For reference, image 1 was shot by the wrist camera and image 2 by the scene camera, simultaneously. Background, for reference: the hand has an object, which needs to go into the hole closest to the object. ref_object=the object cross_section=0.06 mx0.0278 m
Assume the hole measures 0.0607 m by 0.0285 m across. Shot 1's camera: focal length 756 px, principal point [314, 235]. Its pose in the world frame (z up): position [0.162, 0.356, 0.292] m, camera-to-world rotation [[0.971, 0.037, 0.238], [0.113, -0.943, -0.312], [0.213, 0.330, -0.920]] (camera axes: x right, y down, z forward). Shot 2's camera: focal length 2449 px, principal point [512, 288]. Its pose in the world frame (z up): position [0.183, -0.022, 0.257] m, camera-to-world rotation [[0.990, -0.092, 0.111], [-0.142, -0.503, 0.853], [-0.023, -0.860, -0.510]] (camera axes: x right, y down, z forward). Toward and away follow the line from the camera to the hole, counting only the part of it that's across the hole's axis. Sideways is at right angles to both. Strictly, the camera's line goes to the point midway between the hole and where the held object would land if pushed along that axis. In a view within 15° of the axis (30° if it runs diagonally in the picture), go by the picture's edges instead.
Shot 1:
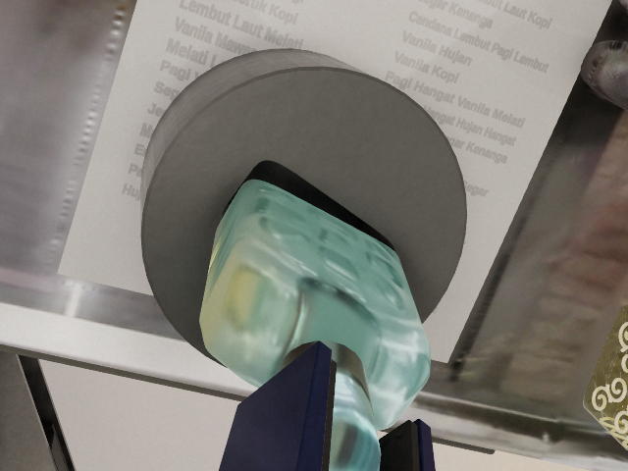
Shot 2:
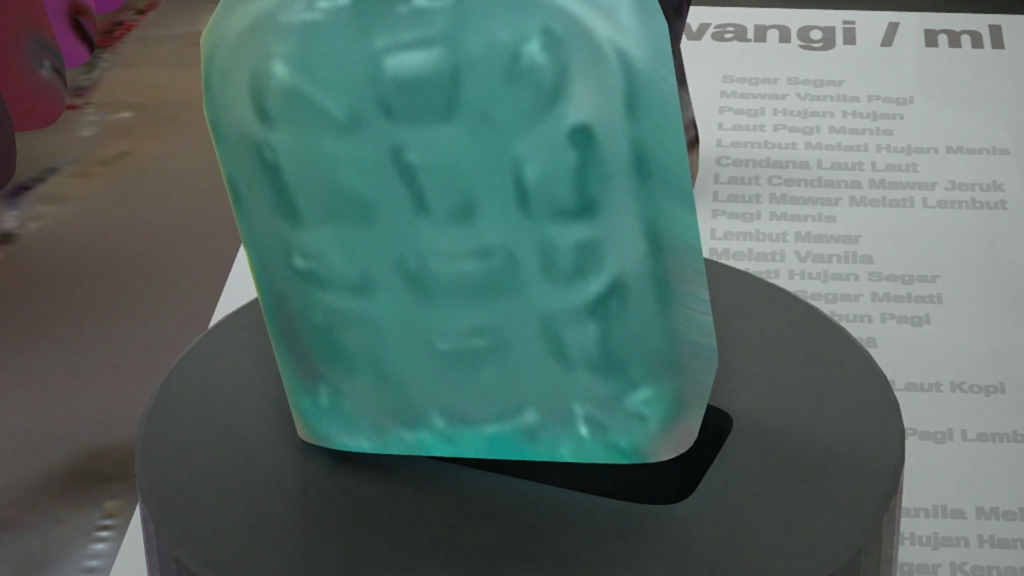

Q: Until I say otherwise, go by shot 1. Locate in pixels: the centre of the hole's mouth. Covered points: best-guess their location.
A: [311, 235]

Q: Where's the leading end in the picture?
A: [308, 246]

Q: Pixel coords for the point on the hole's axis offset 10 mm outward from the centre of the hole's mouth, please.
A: [318, 245]

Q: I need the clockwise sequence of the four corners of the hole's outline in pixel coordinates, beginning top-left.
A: [265, 151], [402, 248], [353, 311], [213, 221]

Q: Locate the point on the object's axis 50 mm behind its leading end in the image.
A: [315, 321]

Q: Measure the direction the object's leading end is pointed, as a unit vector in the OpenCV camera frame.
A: [-0.04, -0.40, 0.92]

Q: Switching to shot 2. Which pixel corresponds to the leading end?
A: [508, 401]

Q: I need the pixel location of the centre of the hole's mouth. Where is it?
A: [519, 418]

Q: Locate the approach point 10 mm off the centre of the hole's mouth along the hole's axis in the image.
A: [517, 360]

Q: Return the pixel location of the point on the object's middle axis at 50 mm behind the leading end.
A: [445, 117]

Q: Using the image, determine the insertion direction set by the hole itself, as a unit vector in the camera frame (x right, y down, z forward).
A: [0.02, 0.86, 0.51]

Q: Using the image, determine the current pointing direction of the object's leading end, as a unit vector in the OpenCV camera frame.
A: [0.17, 0.79, 0.59]

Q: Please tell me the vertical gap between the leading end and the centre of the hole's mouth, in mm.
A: 4.5 mm

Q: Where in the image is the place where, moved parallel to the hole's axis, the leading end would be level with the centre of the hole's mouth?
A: [509, 427]

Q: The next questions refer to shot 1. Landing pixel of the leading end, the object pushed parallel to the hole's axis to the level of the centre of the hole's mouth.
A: [305, 241]

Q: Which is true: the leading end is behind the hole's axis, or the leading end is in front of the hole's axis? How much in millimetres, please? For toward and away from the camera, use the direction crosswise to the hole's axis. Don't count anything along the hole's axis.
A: Behind, 0.8 mm

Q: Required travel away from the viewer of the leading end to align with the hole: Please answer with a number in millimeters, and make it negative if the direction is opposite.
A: -0.8

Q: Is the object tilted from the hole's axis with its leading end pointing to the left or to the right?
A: Right

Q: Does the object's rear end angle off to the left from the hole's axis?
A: Yes

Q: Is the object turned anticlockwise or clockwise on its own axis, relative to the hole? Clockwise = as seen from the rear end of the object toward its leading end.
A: Anticlockwise

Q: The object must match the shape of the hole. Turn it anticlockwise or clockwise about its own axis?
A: Clockwise

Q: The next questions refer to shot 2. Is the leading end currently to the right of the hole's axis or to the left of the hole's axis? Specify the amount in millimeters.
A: Left, 1.4 mm

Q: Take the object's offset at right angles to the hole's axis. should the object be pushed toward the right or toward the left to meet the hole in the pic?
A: toward the right
